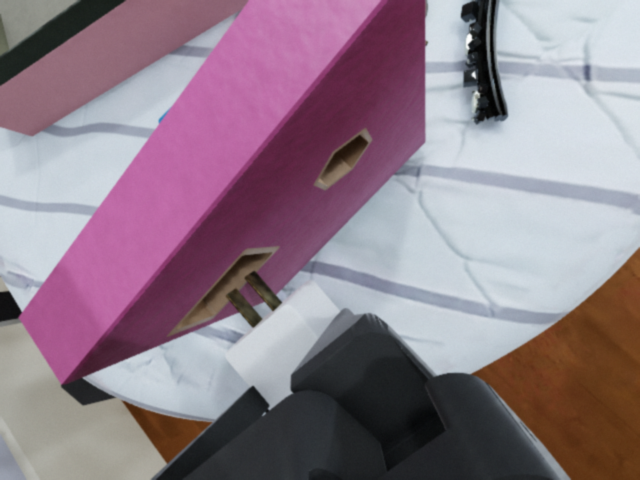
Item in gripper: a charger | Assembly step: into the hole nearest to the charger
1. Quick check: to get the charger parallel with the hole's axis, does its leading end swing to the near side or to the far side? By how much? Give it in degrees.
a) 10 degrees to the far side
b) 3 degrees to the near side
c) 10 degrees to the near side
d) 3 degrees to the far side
a
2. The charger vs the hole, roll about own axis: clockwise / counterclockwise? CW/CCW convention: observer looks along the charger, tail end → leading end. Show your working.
Across its leading end, its midline runs from (229, 292) to (250, 272)
Matched to the hole, that would run from (227, 293) to (252, 271)
So it's rolled about 11° counterclockwise
=> counterclockwise
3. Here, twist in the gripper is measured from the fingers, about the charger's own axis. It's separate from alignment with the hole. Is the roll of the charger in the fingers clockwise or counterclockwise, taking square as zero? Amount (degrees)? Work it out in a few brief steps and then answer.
Across its leading end, its midline runs from (229, 292) to (250, 272)
Square in the fingers, that would run from (227, 294) to (252, 271)
So it's rolled about 16° counterclockwise
=> counterclockwise, 16 degrees
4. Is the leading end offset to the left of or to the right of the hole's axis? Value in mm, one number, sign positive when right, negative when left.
5.2
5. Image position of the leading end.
(239, 282)
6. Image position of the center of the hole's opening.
(226, 289)
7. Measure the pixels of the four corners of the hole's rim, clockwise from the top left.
(242, 255), (273, 252), (214, 315), (174, 330)
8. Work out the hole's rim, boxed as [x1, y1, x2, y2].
[174, 252, 273, 330]
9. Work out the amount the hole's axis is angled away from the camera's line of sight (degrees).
74 degrees
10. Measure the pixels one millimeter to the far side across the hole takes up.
0.7
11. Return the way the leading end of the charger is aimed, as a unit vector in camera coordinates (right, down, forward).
[-0.66, -0.75, 0.03]
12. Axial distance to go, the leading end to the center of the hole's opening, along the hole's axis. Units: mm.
1.5 mm
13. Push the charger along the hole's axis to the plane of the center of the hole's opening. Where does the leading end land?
(237, 280)
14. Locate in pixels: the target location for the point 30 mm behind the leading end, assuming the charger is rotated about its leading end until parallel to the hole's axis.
(290, 342)
